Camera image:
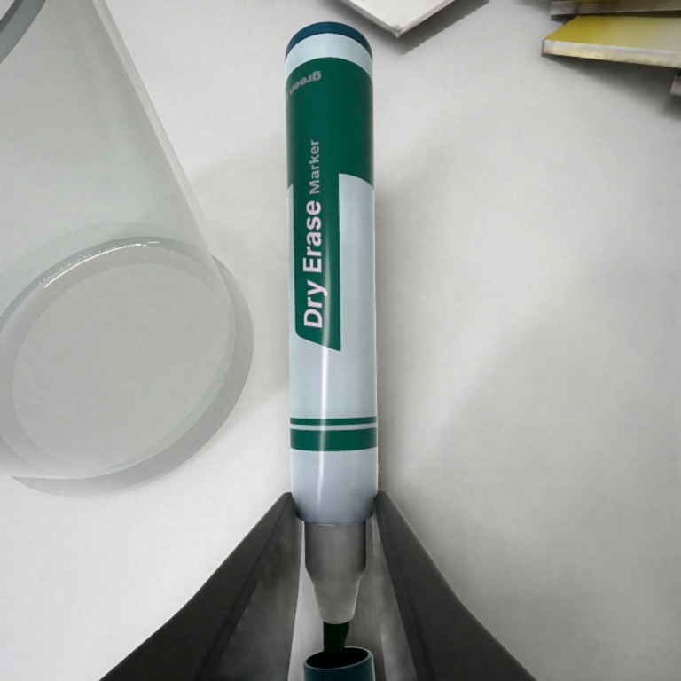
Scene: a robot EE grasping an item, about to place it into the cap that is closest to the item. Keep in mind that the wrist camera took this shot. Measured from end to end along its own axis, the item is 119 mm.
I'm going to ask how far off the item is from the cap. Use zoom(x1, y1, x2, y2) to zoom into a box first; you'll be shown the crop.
zoom(230, 441, 470, 681)
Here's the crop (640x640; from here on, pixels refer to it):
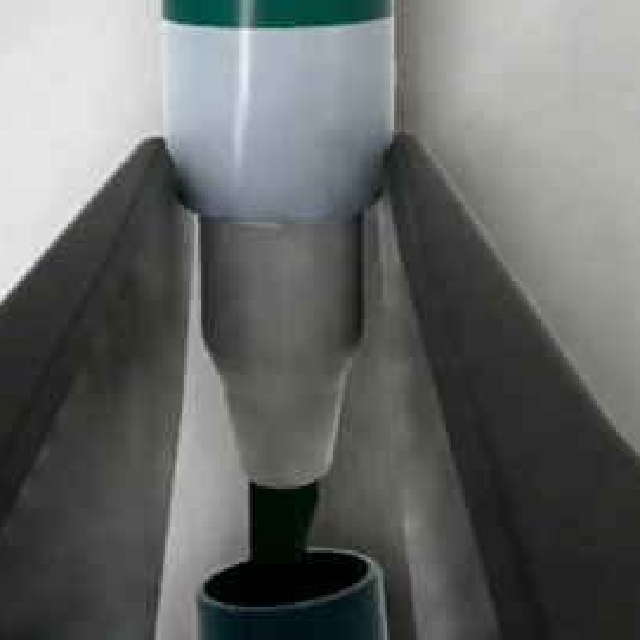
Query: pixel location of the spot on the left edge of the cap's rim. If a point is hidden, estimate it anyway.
(203, 588)
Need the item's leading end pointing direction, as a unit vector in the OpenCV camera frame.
[0.02, 0.99, -0.13]
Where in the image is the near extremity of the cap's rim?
(289, 605)
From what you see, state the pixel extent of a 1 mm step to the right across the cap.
13.5
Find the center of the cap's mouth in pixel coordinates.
(286, 577)
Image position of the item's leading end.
(281, 551)
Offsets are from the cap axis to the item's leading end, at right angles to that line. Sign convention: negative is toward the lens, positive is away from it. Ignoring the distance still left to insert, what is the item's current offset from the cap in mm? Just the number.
-9.2
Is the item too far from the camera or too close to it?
Too close to the camera, by 9.2 mm.
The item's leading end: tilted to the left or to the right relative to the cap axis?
left
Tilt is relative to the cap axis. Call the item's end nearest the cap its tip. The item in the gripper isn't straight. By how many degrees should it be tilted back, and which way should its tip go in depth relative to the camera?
16°, tip toward the camera
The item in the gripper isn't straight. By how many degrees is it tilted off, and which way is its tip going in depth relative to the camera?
16°, tip away from the camera
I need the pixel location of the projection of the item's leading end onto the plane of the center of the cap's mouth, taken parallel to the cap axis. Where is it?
(286, 620)
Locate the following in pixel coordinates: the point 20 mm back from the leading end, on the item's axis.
(277, 242)
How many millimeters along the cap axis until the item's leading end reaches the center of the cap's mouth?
3.8 mm
